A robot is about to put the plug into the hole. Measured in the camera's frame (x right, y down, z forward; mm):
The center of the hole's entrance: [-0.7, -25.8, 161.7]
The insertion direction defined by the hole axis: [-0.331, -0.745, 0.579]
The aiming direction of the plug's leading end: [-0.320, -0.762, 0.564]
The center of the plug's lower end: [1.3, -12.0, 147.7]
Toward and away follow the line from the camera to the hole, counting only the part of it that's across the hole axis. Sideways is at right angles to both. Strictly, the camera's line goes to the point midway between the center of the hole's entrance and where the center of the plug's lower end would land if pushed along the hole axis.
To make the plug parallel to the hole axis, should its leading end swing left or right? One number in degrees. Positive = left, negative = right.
+1
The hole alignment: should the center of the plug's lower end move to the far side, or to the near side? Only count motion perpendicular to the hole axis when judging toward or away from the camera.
far side
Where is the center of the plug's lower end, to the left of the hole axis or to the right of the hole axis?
left
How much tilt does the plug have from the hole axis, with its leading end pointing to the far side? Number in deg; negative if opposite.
-1
